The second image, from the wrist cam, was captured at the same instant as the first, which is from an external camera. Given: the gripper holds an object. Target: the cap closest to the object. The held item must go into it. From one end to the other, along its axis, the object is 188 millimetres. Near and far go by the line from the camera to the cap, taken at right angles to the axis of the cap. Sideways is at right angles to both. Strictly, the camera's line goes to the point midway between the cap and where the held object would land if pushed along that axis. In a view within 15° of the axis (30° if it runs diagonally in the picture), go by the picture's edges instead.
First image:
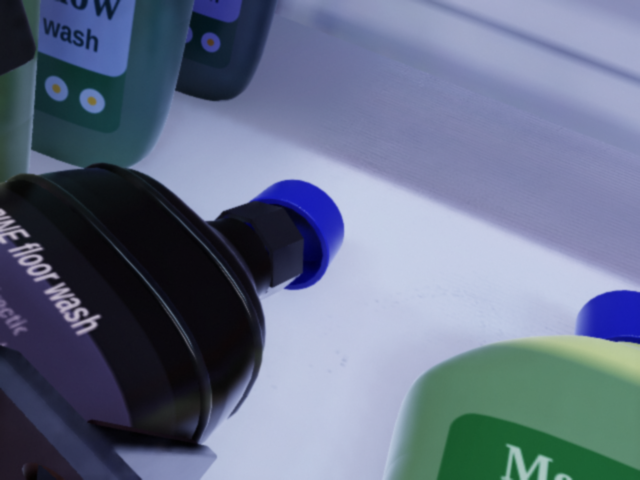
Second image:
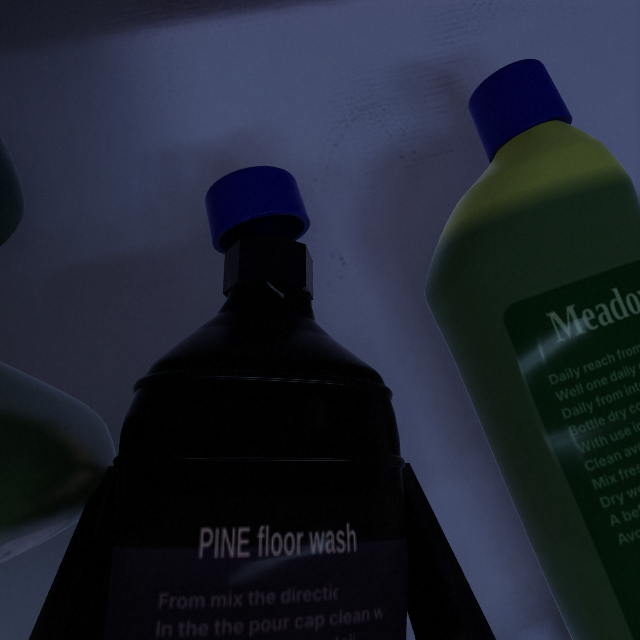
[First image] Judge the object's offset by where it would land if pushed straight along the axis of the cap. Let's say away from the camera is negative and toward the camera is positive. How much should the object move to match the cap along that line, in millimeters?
-5.3 mm
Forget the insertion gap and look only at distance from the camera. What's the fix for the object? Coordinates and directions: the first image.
Move it away from the camera.
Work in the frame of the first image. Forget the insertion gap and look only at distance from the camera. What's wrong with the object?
Too close to the camera.
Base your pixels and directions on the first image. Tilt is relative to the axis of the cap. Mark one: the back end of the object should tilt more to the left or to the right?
right
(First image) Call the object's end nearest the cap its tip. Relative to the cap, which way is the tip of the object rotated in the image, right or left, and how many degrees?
Right, 17 degrees
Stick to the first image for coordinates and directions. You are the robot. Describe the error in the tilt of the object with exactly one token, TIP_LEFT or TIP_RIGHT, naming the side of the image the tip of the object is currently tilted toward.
TIP_RIGHT
